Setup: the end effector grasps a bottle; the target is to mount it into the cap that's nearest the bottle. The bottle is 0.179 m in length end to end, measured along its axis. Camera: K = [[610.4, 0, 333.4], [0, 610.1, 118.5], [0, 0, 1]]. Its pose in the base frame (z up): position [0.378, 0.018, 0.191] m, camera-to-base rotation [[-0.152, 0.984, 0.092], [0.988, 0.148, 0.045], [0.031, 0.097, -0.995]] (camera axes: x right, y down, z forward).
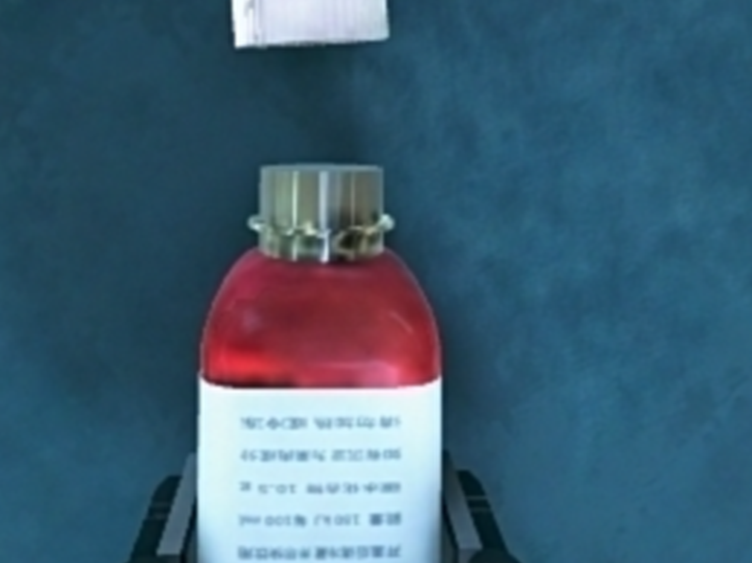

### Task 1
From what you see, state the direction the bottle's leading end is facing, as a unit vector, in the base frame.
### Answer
[-0.98, -0.14, -0.11]

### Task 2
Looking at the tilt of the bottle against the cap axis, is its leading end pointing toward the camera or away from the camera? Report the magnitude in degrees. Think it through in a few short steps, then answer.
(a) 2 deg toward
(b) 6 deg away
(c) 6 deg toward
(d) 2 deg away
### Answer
If it were straight, the bottle would be seen about 100° from end-on
It's seen about 94° from end-on
Its back end leans 100 - 94 = 6° toward the camera, so its leading end points away from the camera
=> b

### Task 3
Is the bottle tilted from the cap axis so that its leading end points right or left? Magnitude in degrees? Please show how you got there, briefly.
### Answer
Leading end at (321, 167)
50 mm back along its center line: (320, 353)
If it were straight, that would be at (332, 344)
The difference has a component of 12.4 px left
At about 3.65 px/mm, that's 12.4 / 3.65 = 3.4 mm
Its back end leans asin(3.4 / 50) = 4° that way, so its leading end points right
=> Right, 4 deg

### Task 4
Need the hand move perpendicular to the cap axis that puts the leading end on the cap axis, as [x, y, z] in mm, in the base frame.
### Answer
[0.1, -0.4, 2.0]

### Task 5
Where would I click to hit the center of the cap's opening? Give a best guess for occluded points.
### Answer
(312, 42)

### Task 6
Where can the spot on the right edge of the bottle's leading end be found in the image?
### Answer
(382, 167)

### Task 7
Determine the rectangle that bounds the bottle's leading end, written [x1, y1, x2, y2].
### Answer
[260, 164, 382, 171]

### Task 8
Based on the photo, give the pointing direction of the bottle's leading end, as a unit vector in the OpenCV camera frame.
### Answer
[0.01, -1.00, 0.02]

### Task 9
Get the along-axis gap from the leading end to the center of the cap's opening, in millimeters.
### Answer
33.6 mm

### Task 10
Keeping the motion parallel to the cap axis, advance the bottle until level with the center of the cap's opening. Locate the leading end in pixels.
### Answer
(314, 42)
